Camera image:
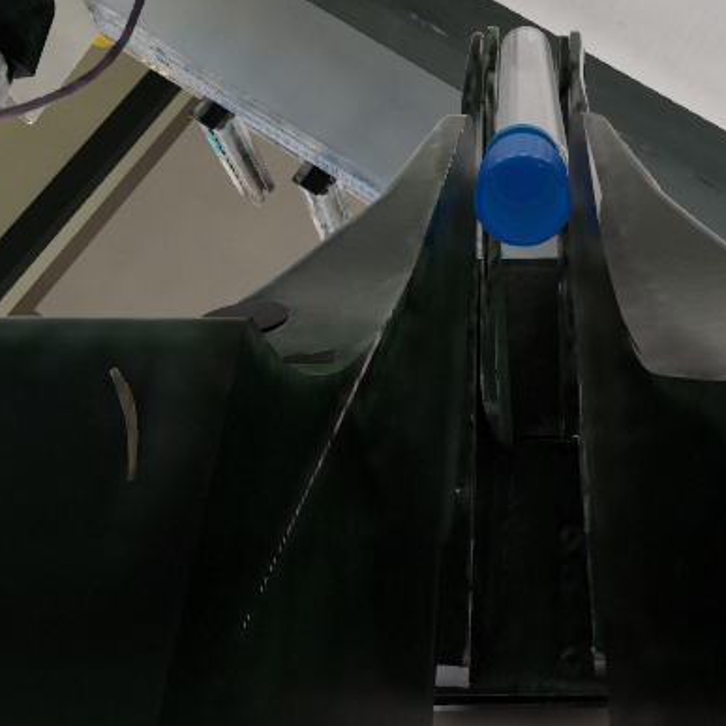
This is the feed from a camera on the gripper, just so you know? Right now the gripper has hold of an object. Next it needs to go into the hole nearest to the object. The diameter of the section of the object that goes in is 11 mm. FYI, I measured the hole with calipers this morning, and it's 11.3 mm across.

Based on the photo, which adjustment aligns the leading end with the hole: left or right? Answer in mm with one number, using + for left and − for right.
-1.5

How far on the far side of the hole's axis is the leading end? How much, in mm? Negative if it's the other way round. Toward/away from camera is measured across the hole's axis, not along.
-6.5

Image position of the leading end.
(522, 155)

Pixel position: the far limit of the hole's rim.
(534, 199)

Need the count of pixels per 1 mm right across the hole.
6.2

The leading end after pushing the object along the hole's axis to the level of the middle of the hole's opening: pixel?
(521, 129)

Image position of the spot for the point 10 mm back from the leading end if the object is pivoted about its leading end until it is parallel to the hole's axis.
(523, 182)
